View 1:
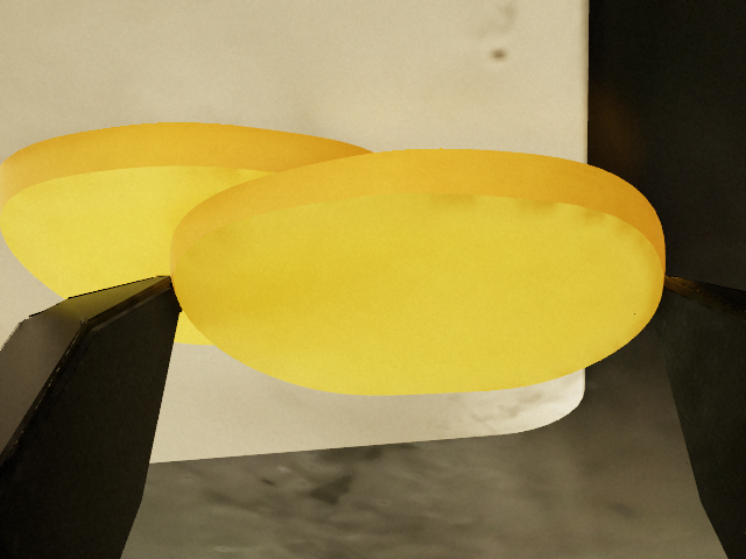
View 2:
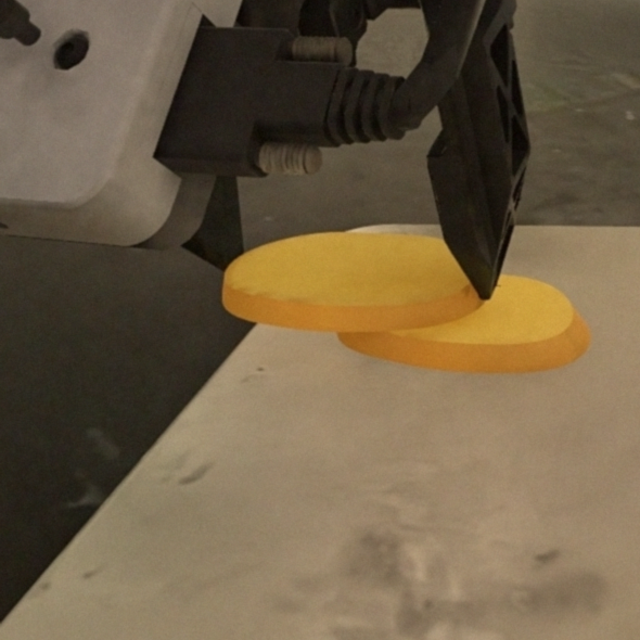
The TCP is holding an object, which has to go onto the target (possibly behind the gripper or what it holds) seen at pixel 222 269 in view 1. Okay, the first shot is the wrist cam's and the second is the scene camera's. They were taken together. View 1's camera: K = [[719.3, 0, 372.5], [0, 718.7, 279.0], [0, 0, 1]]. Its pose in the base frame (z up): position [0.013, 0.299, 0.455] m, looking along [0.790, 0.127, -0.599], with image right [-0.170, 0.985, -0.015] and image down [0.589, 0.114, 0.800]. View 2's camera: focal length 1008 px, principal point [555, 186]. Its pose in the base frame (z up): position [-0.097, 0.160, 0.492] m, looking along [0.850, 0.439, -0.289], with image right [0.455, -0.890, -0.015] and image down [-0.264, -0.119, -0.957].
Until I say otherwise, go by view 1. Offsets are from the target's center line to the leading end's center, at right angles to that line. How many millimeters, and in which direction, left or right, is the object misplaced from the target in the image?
29 mm, right

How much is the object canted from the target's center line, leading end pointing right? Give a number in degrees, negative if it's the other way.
-1

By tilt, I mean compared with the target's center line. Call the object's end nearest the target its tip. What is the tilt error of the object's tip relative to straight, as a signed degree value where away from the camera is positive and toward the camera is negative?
+2°

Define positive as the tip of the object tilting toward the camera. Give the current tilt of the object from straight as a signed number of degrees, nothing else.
-2
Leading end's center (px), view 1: [415, 279]
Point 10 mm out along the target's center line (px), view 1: [213, 325]
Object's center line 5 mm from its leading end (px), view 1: [416, 306]
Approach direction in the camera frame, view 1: [0.02, -0.80, 0.60]
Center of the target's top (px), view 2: [460, 304]
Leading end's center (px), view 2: [358, 287]
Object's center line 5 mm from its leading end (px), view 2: [356, 270]
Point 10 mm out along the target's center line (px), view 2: [458, 267]
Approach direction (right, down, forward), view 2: [0.01, 0.96, 0.29]
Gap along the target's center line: 1 mm
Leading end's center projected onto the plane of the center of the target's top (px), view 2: [358, 291]
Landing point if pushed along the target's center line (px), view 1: [415, 274]
